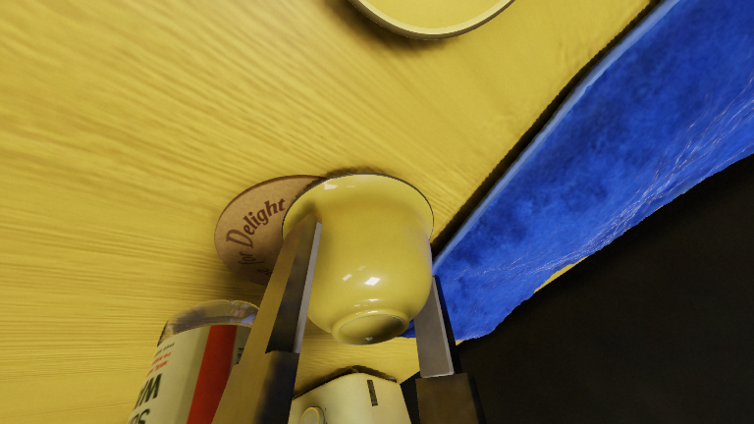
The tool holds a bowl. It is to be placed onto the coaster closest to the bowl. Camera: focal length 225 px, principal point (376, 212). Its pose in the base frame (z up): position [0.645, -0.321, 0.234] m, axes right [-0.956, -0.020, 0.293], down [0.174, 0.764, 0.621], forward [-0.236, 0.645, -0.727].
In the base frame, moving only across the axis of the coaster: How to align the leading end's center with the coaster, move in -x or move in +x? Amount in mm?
34.2 mm +x
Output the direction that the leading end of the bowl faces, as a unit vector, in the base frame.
[-0.16, -0.03, -0.99]
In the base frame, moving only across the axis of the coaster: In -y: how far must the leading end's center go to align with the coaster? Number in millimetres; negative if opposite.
-7.7
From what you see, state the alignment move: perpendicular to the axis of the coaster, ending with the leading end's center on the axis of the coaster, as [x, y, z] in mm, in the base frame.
[34.2, 7.7, 0.0]
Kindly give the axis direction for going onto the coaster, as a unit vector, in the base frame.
[0.00, 0.00, -1.00]
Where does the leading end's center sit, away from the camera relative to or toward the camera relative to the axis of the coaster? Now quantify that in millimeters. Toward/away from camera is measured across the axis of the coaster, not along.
6.5 mm toward
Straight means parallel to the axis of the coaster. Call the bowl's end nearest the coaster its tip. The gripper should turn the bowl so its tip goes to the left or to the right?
So the tip goes to the left.
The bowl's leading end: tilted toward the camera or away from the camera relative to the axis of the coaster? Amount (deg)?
1° toward
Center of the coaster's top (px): (305, 243)
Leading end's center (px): (360, 235)
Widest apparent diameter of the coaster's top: 164 px
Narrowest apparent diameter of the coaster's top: 109 px
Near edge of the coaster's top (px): (283, 179)
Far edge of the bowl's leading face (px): (364, 276)
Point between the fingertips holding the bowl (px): (374, 259)
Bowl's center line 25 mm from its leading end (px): (364, 270)
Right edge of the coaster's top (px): (377, 227)
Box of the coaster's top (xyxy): [213, 178, 376, 288]
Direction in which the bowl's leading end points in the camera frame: [-0.14, -0.66, 0.74]
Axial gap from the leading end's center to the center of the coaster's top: 9.8 mm
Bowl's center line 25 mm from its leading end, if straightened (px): (372, 268)
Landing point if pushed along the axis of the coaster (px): (357, 224)
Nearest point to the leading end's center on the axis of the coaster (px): (306, 255)
